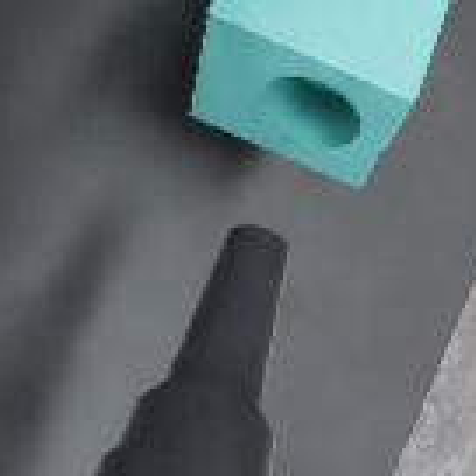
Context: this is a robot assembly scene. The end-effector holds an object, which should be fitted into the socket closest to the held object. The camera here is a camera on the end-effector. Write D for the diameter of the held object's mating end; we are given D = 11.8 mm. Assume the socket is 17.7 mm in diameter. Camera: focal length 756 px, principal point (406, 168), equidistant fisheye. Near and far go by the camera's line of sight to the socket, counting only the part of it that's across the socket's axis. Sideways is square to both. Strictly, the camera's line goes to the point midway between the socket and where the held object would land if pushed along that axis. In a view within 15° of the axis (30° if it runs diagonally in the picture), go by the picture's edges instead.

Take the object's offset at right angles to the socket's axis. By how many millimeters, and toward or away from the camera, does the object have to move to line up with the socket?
4.1 mm toward the camera.
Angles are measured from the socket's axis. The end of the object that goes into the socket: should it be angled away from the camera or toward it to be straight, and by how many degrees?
Toward the camera, 6.2°
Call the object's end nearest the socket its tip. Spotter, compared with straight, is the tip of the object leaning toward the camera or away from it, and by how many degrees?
Away from the camera, 6.2°
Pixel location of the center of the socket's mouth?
(310, 113)
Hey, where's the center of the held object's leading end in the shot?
(258, 243)
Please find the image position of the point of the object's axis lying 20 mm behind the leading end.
(224, 360)
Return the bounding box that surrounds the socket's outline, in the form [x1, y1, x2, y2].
[261, 76, 361, 146]
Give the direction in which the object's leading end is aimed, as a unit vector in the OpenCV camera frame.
[0.14, -0.77, 0.62]
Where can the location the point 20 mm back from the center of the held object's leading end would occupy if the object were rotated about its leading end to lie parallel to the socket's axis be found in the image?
(210, 361)
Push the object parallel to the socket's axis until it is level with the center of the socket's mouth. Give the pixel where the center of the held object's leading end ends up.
(307, 127)
